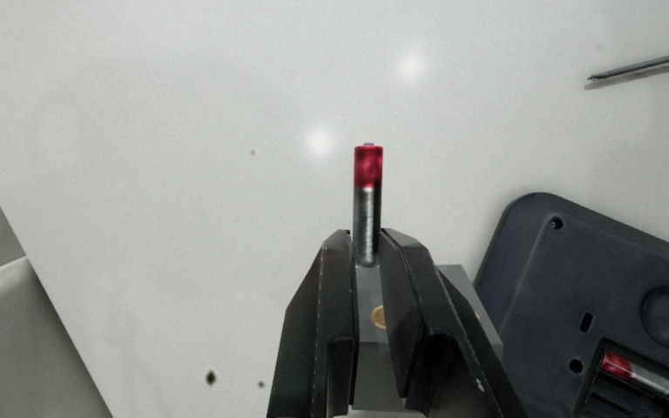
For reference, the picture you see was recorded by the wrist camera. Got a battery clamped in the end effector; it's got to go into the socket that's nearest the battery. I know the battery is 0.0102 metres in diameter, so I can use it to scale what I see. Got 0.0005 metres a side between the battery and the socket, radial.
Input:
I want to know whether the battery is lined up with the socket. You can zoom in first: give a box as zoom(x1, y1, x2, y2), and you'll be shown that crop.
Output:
zoom(250, 100, 500, 350)
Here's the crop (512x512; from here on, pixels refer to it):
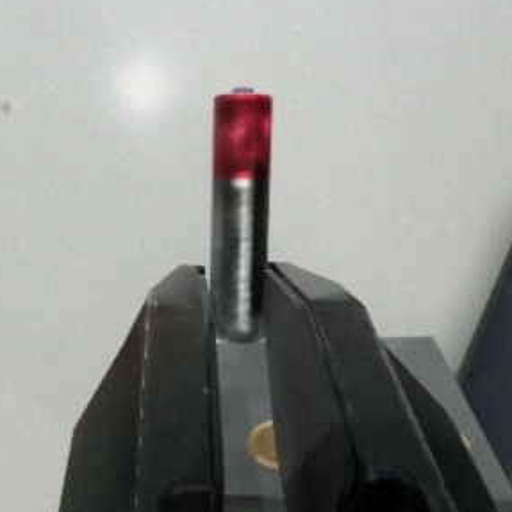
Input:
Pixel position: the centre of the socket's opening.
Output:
(282, 442)
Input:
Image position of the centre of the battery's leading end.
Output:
(236, 337)
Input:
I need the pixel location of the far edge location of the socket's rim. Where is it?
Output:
(279, 423)
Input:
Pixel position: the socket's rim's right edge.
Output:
(311, 441)
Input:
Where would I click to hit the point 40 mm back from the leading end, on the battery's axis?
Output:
(242, 114)
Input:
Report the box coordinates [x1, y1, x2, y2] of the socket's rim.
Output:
[253, 423, 311, 463]
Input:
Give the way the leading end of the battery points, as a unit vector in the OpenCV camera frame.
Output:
[-0.01, 0.99, 0.12]
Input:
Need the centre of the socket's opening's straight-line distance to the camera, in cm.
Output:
12.6 cm
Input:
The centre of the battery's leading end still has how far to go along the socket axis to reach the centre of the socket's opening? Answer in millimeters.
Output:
25 mm
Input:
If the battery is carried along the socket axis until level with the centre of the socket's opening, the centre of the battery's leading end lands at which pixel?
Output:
(247, 447)
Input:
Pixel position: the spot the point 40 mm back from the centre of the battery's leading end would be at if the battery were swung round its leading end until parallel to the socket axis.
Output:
(216, 119)
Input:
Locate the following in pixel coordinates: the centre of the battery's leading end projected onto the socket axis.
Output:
(274, 332)
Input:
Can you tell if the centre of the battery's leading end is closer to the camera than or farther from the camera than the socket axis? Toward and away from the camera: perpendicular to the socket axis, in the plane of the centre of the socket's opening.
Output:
closer
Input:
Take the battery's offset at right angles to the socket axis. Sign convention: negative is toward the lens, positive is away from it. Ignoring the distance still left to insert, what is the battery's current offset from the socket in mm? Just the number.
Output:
-1
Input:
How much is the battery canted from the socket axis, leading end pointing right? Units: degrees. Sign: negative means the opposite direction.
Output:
-6
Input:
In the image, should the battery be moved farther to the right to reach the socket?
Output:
Yes
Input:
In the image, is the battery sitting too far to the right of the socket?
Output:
No
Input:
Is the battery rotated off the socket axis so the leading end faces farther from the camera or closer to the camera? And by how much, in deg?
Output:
closer, 14 degrees
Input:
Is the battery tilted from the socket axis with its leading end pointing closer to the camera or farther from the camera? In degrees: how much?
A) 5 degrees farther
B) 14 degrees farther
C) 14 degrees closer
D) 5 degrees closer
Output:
C
